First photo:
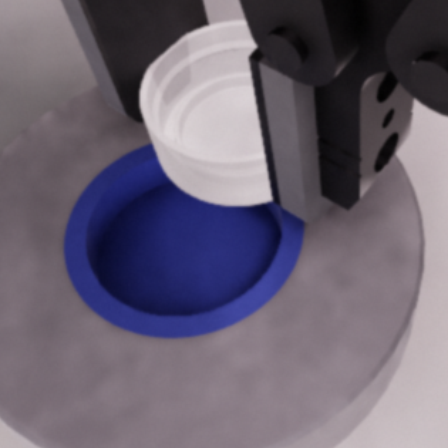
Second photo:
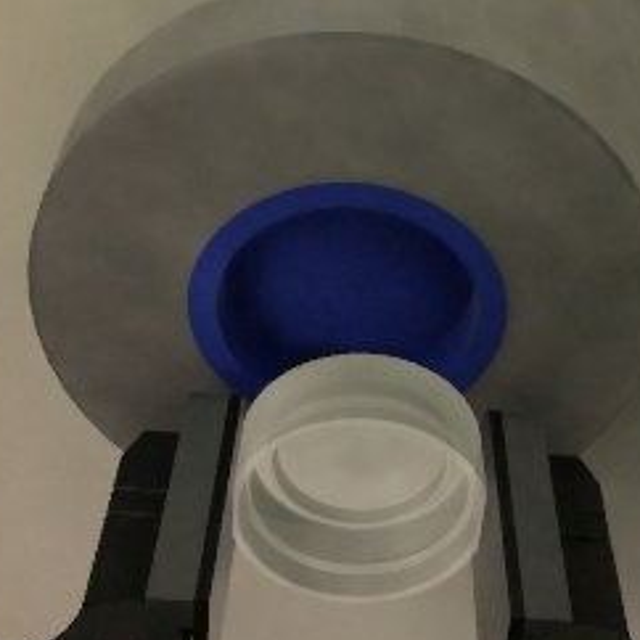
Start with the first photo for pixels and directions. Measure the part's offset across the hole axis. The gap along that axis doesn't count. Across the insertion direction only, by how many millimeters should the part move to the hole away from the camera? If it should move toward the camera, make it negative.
-15.8 mm
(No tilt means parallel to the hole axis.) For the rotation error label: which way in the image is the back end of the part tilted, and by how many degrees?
Left, 1.5°
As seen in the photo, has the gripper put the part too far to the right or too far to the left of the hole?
It has put it too far to the right.
